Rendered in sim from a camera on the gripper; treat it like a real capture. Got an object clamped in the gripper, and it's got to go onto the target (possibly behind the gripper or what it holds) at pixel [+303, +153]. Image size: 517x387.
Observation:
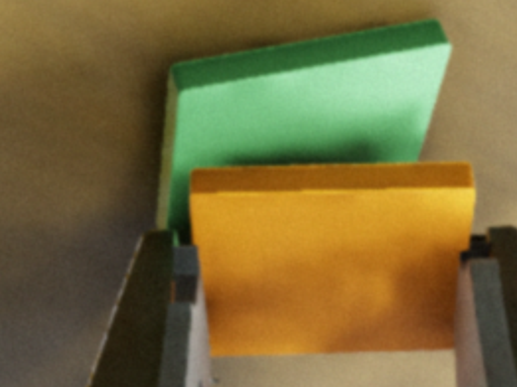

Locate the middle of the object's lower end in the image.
[328, 249]
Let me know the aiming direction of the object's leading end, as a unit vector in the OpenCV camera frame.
[-0.02, -0.70, 0.72]
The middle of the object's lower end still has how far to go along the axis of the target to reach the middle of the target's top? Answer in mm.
5.6 mm
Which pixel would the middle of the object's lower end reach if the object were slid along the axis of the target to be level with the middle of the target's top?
[310, 200]
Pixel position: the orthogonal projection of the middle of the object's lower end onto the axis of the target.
[322, 204]
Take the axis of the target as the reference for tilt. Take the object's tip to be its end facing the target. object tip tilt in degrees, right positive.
14
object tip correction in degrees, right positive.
-14
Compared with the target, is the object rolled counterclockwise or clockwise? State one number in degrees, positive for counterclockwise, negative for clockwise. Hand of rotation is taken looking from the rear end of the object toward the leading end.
6
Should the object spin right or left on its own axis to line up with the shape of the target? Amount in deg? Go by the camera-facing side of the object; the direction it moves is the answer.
right, 6°
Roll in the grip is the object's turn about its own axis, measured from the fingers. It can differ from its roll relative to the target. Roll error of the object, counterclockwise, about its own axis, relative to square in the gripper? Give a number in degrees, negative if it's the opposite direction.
-2
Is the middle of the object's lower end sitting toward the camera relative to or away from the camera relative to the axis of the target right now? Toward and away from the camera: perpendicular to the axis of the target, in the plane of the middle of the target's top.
away
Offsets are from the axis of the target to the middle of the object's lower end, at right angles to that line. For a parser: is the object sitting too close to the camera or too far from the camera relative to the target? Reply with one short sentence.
It is too far from the camera.
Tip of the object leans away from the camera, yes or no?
Yes
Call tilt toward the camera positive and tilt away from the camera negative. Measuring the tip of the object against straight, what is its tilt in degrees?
-10°
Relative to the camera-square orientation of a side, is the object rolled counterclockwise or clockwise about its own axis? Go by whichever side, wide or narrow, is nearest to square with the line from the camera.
clockwise
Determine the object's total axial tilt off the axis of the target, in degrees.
17°
